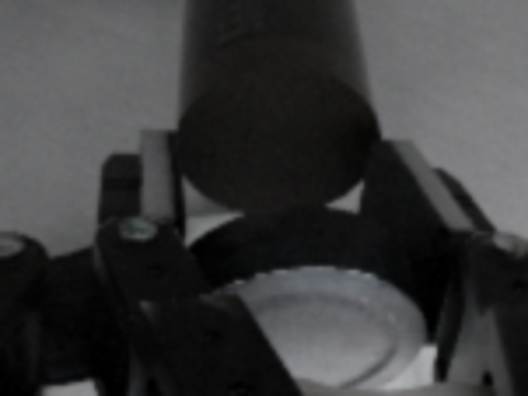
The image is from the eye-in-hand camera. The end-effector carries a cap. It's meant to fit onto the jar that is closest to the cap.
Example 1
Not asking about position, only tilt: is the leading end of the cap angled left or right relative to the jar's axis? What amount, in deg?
Left, 4°
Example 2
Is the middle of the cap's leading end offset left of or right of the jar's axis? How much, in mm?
Right, 0.5 mm
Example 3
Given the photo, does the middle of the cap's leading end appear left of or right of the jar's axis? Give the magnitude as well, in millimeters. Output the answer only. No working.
Right, 0.5 mm
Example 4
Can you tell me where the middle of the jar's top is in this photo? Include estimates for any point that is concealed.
[275, 148]
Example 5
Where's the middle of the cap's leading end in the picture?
[286, 284]
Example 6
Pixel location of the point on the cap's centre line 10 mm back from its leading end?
[294, 334]
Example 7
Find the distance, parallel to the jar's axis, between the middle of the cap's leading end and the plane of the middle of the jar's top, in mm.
33.5 mm
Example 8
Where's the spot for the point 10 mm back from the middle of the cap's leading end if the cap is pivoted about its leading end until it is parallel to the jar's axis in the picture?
[290, 334]
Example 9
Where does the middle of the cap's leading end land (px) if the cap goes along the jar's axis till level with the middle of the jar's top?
[278, 146]
